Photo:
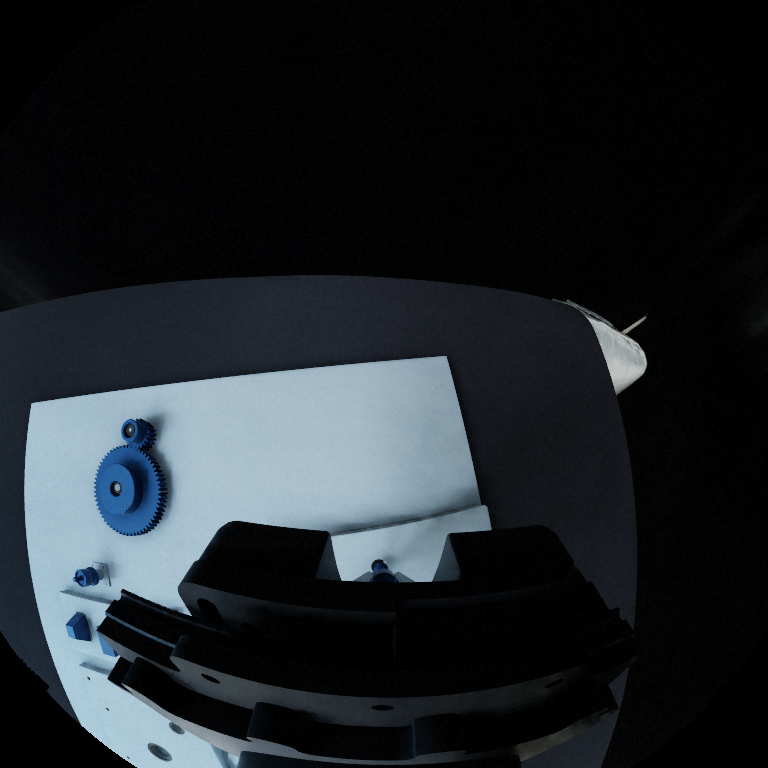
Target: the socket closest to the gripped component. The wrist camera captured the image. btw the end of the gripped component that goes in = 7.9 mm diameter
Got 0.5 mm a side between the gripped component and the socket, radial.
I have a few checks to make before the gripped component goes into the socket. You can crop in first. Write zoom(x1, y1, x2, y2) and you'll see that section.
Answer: zoom(330, 520, 430, 620)
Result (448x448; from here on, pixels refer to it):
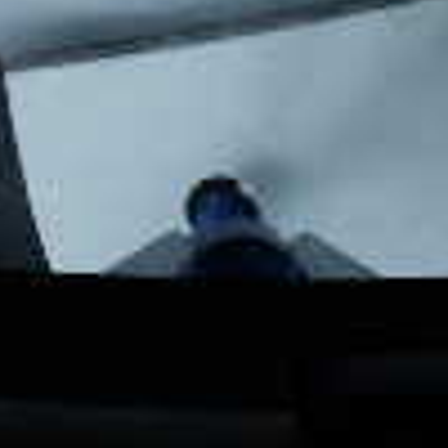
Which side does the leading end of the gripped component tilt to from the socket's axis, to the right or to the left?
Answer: right
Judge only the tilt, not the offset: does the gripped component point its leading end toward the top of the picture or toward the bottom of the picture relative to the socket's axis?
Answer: up
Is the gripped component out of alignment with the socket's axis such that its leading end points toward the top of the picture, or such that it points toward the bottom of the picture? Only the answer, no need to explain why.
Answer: up
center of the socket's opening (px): (220, 208)
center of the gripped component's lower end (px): (228, 217)
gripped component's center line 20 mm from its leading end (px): (237, 265)
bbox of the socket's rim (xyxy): [186, 176, 254, 240]
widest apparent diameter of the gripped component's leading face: 63 px
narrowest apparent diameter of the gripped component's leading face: 57 px
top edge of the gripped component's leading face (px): (228, 188)
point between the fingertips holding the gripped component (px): (234, 261)
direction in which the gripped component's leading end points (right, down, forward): [-0.06, 0.29, 0.95]
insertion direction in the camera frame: [-0.15, 0.37, 0.92]
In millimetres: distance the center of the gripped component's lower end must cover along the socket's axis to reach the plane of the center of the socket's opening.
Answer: Unclear from nearly end-on: probably 0 to 16 mm. A side view would settle it.
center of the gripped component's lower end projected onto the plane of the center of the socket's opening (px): (222, 209)
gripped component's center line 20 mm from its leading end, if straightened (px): (254, 251)
